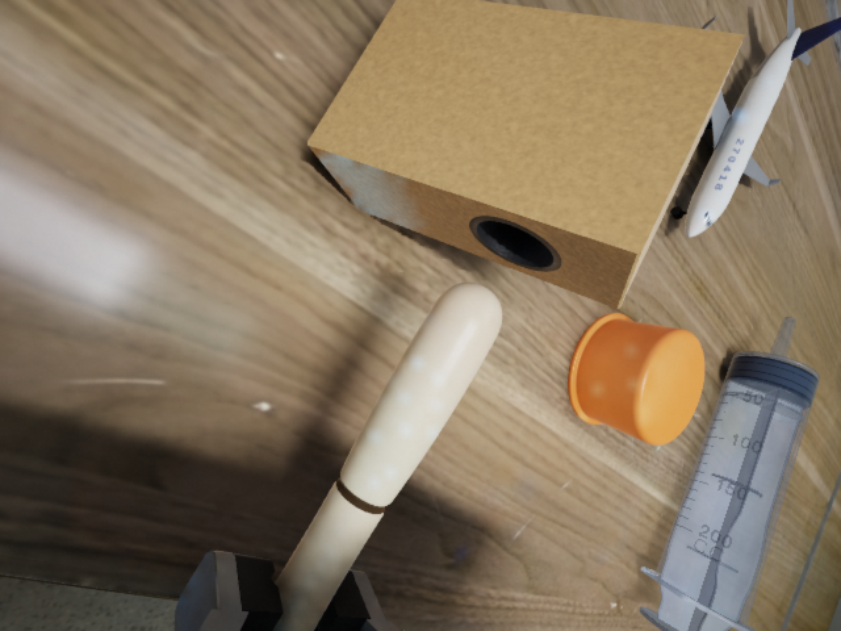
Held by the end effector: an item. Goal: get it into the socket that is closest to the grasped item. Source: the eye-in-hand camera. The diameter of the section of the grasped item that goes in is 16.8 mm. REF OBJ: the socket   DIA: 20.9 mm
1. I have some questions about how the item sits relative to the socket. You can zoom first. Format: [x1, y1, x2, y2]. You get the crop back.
[200, 130, 660, 590]
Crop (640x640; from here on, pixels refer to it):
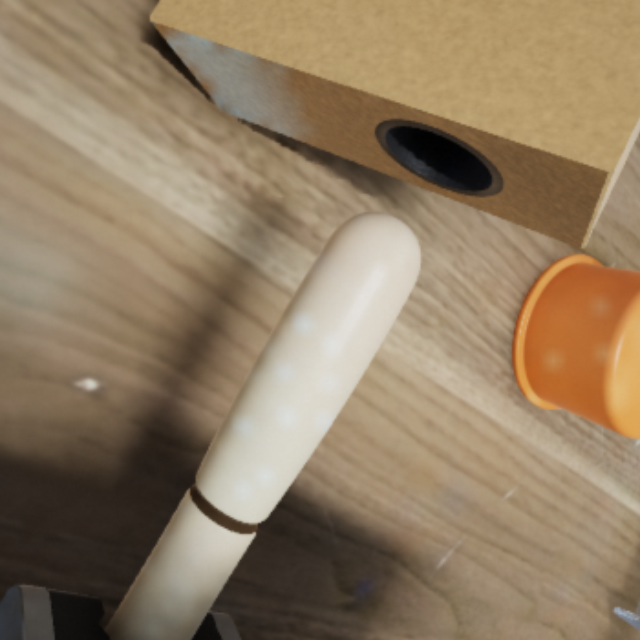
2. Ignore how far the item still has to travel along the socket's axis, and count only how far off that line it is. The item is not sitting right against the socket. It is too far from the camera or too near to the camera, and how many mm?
Too near to the camera, by 5.6 mm.
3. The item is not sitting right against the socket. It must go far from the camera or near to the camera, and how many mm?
Far from the camera, by 5.6 mm.
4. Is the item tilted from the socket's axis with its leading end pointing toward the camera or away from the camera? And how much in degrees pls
toward, 8.0°
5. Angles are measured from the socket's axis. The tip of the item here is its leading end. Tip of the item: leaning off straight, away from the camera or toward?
Toward
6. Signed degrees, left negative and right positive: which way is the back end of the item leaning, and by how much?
-3.1°
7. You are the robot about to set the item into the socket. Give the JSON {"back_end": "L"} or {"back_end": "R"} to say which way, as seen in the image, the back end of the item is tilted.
{"back_end": "L"}
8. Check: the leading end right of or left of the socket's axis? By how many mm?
left, 1.4 mm
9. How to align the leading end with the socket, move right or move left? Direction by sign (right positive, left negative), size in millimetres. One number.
+1.4
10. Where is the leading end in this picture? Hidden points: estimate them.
(397, 218)
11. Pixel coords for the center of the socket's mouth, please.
(437, 160)
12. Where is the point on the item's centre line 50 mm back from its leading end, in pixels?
(244, 474)
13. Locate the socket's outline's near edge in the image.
(448, 139)
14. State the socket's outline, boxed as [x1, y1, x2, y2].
[384, 126, 492, 190]
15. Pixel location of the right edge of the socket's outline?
(490, 186)
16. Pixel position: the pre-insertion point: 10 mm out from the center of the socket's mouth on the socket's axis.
(412, 208)
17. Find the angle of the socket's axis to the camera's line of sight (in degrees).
68.7°
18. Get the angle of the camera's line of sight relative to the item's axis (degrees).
83.0°
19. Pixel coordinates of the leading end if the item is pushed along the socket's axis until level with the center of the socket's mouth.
(435, 145)
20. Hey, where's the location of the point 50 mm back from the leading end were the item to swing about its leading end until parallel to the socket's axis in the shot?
(251, 494)
